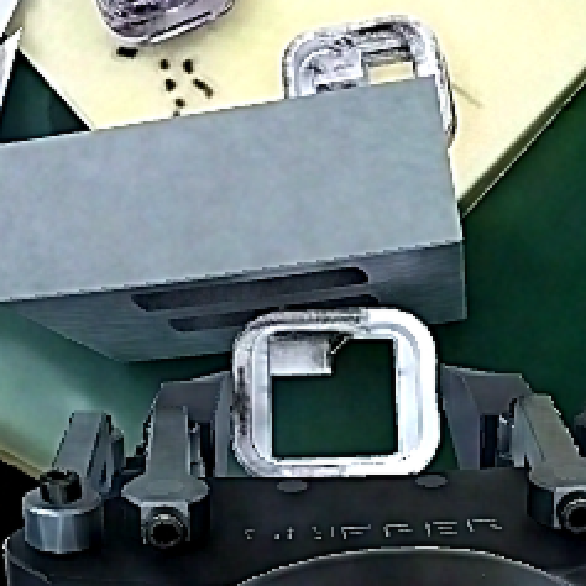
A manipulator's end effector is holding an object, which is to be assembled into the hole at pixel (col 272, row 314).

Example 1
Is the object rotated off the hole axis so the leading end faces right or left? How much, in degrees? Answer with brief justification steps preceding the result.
Leading end at (332,308)
30 mm back along its center line: (336,430)
If it were straight, that would be at (345,429)
The difference has a component of 9.6 px left
At about 4.2 px/mm, that's 9.6 / 4.2 = 2.3 mm
Its tail end leans asin(2.3 / 30) = 4° that way, so its leading end points right
So: 4° right

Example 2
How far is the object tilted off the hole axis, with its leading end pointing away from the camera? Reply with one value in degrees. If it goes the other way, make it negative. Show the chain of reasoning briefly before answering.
If it were straight, the object would be seen about 77° from end-on
It's seen about 79° from end-on
Its tail end leans 79 - 77 = 2° farther from the camera, so its leading end points closer to the camera
So: -2

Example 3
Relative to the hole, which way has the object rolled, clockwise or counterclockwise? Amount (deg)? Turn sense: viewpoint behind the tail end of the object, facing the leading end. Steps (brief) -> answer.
Across its leading end, its midline runs from (257,310) to (406,306)
Matched to the hole, that would run from (259,312) to (406,304)
So it's rolled about 11° clockwise
So: 11° clockwise
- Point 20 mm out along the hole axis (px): (279,390)
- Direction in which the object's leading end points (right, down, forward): [-0.02, -0.91, 0.41]
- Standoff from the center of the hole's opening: 2.7 mm
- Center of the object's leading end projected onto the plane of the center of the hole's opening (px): (331,298)
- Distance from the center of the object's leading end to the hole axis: 19.2 mm
